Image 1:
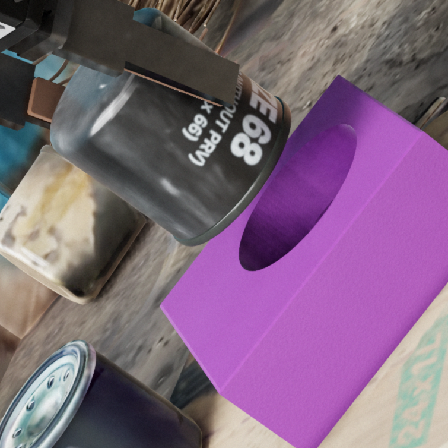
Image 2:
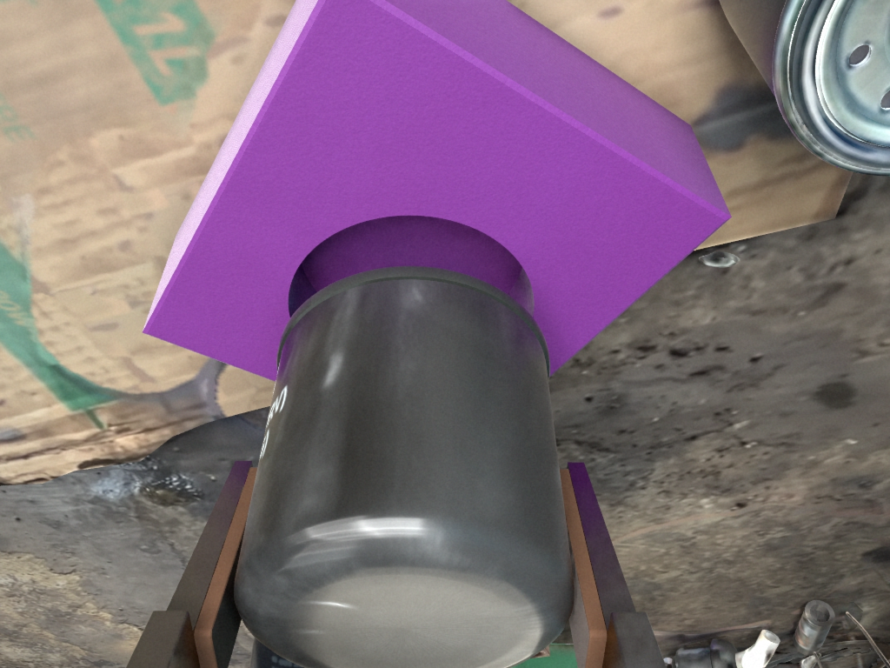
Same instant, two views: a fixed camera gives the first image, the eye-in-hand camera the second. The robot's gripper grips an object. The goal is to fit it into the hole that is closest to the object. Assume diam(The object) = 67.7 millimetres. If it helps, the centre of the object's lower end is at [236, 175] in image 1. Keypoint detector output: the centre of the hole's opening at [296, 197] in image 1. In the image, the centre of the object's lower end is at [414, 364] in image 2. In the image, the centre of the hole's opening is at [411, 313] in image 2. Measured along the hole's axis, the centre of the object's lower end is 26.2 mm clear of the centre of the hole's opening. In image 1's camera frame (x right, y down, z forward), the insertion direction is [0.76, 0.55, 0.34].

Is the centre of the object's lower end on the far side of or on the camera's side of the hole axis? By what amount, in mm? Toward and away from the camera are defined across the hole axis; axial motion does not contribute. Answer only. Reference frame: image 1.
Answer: 3 mm to the camera's side
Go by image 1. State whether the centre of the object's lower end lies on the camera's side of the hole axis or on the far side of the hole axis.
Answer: Camera's side
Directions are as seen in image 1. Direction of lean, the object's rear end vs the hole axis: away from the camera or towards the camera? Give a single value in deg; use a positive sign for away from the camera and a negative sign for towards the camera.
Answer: -2
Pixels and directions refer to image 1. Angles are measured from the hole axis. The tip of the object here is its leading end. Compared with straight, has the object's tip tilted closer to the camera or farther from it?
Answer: Farther from the camera.
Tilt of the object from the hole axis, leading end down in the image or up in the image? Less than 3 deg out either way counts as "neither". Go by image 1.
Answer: neither
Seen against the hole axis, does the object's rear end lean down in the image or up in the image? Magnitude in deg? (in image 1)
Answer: 1 deg down
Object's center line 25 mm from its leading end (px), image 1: [186, 139]
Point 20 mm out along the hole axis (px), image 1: [258, 167]
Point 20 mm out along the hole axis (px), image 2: [411, 366]
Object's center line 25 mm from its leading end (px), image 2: [411, 443]
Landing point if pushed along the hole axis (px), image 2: [415, 293]
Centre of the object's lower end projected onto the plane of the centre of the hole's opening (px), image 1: [287, 213]
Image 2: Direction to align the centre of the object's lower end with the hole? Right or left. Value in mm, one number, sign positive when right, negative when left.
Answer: -1
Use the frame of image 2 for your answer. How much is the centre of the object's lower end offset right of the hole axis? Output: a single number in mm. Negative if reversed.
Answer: 1
